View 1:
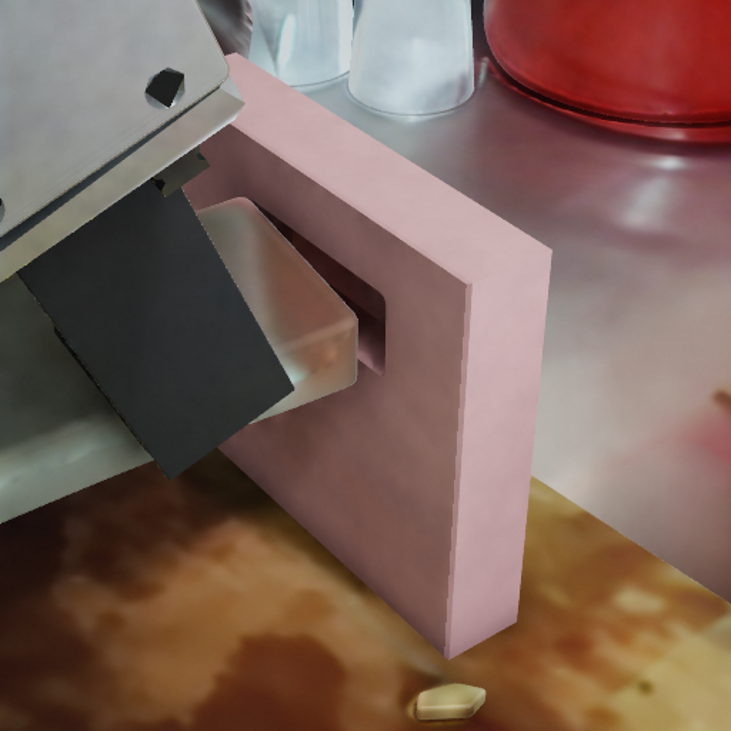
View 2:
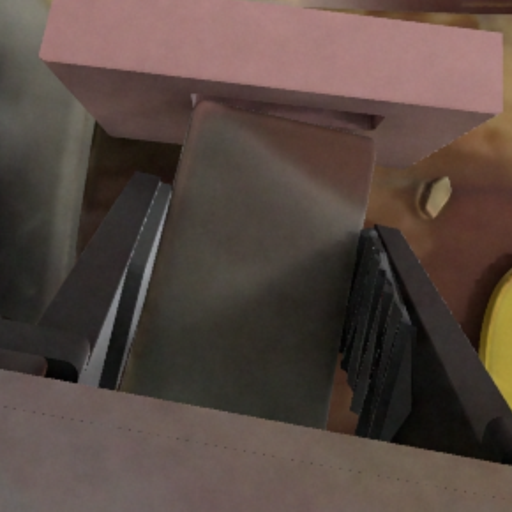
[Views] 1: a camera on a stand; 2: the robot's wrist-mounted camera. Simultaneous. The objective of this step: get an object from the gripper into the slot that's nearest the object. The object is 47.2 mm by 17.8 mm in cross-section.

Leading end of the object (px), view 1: (303, 285)
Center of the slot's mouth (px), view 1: (313, 284)
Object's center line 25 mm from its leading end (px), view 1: (195, 325)
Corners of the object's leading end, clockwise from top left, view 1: (249, 191), (363, 318), (361, 383), (251, 256)
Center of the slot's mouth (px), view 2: (287, 113)
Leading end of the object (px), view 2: (285, 120)
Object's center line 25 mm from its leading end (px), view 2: (264, 220)
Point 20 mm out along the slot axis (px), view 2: (278, 192)
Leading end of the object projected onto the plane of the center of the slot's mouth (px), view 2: (286, 112)
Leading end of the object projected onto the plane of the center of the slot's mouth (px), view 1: (312, 282)
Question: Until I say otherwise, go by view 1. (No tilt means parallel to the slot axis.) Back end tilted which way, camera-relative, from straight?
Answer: Away from the camera.
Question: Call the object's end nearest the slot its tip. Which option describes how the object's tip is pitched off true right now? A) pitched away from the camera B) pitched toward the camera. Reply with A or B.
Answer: B
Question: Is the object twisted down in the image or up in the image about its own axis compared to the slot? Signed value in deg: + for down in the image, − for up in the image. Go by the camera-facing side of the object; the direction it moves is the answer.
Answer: 7
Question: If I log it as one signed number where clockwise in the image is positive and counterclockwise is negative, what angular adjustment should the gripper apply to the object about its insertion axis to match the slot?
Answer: -7°
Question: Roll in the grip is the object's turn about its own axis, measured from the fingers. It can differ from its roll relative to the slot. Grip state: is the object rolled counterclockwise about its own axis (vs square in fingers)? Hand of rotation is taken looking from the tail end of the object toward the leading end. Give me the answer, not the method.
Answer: No
